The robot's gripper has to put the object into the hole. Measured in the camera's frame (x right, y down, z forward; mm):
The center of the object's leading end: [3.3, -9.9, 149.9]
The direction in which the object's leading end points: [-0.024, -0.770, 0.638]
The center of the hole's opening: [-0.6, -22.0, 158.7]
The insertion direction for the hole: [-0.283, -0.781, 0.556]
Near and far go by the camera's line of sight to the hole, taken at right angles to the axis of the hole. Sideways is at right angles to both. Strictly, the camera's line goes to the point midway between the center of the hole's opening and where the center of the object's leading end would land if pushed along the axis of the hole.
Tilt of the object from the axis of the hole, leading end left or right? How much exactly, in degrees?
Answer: 13° right

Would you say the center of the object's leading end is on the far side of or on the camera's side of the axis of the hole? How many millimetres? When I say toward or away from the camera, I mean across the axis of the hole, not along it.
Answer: 0.3 mm to the camera's side

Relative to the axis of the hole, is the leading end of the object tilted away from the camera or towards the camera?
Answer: Away
